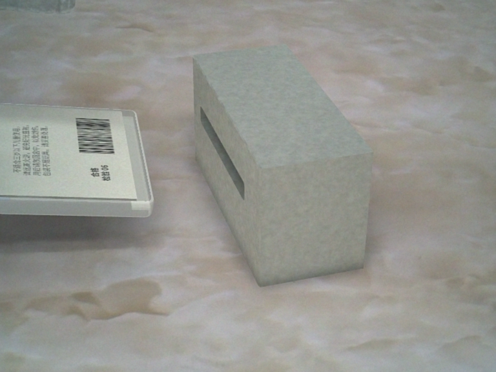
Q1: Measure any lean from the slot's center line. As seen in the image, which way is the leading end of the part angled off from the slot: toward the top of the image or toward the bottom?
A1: bottom
